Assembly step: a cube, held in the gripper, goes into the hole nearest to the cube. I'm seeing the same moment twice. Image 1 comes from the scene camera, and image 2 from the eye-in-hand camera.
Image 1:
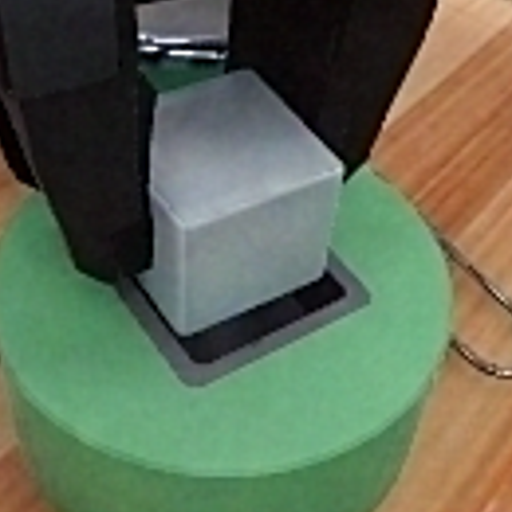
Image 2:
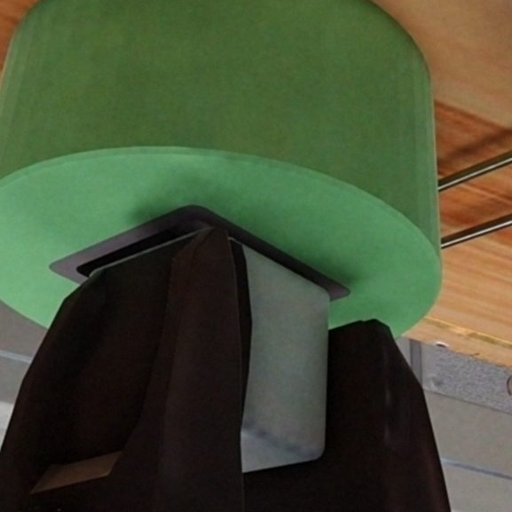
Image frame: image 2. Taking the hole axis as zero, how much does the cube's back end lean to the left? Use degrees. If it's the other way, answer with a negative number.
0
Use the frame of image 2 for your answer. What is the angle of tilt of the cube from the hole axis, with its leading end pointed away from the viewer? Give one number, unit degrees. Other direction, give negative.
-1
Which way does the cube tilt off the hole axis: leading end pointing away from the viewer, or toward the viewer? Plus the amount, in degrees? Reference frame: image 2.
Toward, 1°
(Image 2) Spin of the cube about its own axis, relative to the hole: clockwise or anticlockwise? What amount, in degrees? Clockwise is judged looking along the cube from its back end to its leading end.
Clockwise, 1°
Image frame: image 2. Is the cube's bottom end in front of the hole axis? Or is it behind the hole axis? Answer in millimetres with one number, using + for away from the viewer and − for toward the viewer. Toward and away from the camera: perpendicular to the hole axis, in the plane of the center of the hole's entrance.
-3
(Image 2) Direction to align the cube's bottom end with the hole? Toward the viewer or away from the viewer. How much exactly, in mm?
Away, 3 mm
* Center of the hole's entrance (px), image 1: (229, 270)
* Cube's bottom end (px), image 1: (213, 254)
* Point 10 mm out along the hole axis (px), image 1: (232, 224)
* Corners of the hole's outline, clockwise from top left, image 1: (107, 246), (256, 189), (351, 295), (197, 369)
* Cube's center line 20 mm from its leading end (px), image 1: (220, 155)
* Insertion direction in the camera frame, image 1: [-0.15, 0.65, 0.74]
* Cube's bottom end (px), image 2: (209, 278)
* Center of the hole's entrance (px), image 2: (197, 279)
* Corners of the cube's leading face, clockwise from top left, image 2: (85, 267), (210, 220), (334, 289), (208, 325)
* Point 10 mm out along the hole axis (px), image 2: (190, 346)
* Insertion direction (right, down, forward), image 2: [0.10, -0.79, 0.61]
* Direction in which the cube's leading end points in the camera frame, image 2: [0.09, -0.80, 0.59]
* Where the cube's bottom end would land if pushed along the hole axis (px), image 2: (209, 271)
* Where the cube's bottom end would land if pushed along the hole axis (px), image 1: (212, 258)
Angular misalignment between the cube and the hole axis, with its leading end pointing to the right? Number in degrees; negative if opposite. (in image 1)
-1
